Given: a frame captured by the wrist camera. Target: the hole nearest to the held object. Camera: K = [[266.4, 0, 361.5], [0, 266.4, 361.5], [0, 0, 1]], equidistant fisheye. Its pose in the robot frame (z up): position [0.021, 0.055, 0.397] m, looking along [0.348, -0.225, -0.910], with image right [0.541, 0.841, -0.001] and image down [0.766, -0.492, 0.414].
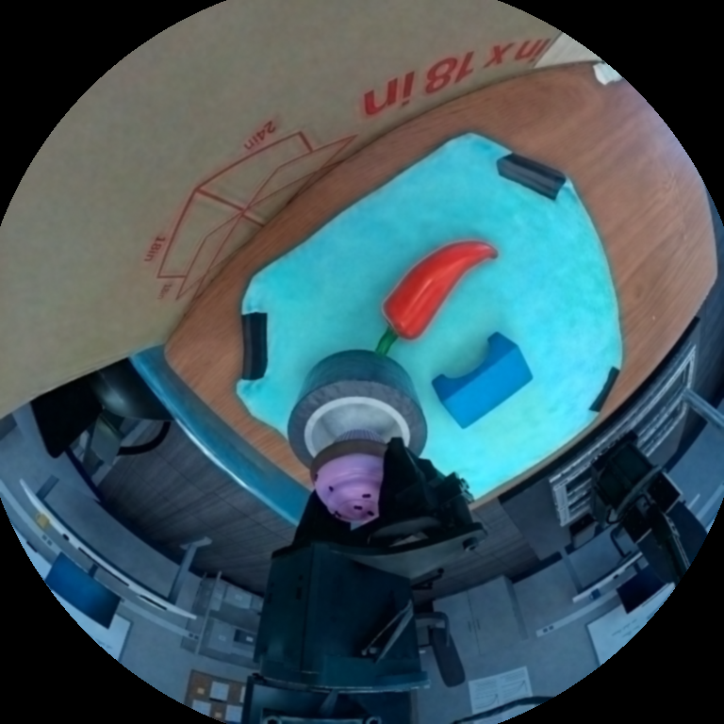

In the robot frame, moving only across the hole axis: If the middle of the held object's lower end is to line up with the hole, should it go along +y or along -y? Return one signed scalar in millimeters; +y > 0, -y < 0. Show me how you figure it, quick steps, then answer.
Move right ≈ -1.3 mm, along [0.56, 0.83, 0.00]
Move to the far side ≈ -3.9 mm, along [0.83, -0.56, 0.00]
y: -1.3 × 0.83 + -3.9 × -0.56 = 1.1 mm
Answer: 1.1
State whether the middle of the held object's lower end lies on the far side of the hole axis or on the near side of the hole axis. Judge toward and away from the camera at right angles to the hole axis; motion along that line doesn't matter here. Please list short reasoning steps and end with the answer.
Leading end at (359, 447), hole at (357, 441)
Gap along the axis ≈ 1.4 mm
Pushed straight in, it lands at (359, 446)
Its miss has a component of 4.8 px to the far side
Scale that way ≈ 1.24 px/mm
Offset = 4.8 / 1.24 = 3.9 mm
Answer: far side
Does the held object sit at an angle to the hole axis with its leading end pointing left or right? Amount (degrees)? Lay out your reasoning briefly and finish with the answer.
Leading end at (359, 447)
50 mm back along its center line: (359, 518)
If it were straight, that would be at (358, 519)
The difference has a component of 1.0 px right
At about 2.22 px/mm, that's 1.0 / 2.22 = 0.5 mm
Its tail end leans asin(0.5 / 50) = 1° that way, so its leading end points left
Answer: 1° left
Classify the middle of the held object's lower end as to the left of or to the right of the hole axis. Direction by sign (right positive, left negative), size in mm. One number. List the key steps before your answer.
Leading end at (359, 447), hole at (357, 441)
Gap along the axis ≈ 1.4 mm
Pushed straight in, it lands at (359, 446)
Its miss has a component of 2.3 px right
Scale that way ≈ 1.7 px/mm
Offset = 2.3 / 1.7 = 1.4 mm
Answer: 1.4
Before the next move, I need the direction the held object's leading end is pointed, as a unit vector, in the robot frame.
[0.01, -0.02, -1.00]
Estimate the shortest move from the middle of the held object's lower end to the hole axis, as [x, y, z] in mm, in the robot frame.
[-4.0, 1.1, 0.0]
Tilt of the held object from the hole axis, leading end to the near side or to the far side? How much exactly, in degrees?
1° to the far side
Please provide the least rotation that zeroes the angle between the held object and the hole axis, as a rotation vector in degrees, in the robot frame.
[1, 1, 0]
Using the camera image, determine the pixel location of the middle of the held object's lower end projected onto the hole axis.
(357, 442)
